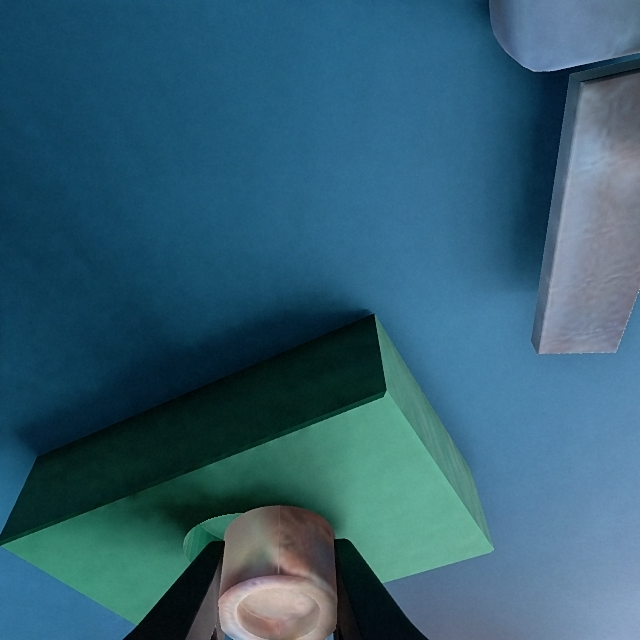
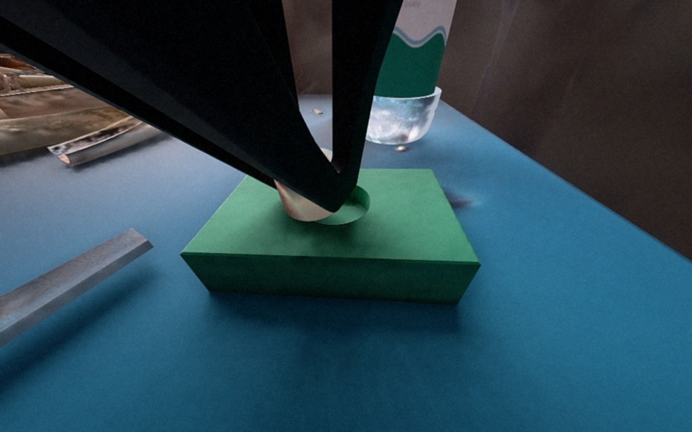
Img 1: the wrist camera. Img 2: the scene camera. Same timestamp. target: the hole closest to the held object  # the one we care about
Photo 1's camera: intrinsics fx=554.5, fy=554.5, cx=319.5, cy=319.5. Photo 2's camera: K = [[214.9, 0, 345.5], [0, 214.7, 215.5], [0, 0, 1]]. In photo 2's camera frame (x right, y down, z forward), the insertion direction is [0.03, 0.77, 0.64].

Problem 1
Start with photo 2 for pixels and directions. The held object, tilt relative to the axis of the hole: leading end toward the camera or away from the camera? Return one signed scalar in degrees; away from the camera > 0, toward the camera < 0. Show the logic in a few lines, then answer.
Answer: If it were straight, the held object would be seen about 55° from end-on
It's seen about 52° from end-on
Its rear end leans 55 - 52 = 3° toward the camera, so its leading end points away from the camera
Answer: 3
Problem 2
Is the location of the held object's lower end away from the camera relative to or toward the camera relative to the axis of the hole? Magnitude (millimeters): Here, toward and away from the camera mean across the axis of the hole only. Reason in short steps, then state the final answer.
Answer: Photo 2: leading end at (312, 200), hole at (335, 200)
Photo 1: leading end at (280, 541), hole at (251, 551)
Let g be the gap along the axis, d the offset away from photo 2's camera, and s the offset to the right in photo 2
s ≈ -8.2 mm
In photo 2 it looks 0.6 mm out along the axis: 0.82 g + 0.58 d + 0.04 s = 0.6
In photo 1 it looks 5.5 mm across the axis (right is positive): 0.74 d - 0.68 s = 5.5
Solving: g = 1.2 mm, d = -0.1 mm
Answer: 0.1 mm toward
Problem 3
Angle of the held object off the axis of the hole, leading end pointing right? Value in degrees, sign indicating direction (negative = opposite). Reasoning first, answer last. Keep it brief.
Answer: Leading end at (312, 200)
10 mm back along its center line: (307, 177)
If it were straight, that would be at (309, 176)
The difference has a component of 2.0 px left
At about 2.97 px/mm, that's 2.0 / 2.97 = 0.7 mm
Its rear end leans asin(0.7 / 10) = 4° that way, so its leading end points right
Answer: 4
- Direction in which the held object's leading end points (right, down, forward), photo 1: [-0.03, -0.54, 0.84]
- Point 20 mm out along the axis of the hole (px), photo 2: (331, 149)
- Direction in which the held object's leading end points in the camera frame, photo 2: [0.08, 0.72, 0.69]
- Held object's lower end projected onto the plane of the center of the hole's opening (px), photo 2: (313, 202)
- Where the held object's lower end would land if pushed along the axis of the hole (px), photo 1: (280, 536)
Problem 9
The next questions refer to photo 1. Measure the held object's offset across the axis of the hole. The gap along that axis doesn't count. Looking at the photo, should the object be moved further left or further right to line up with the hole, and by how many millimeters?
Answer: Further left, 5.6 mm
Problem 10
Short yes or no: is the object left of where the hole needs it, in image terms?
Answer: No
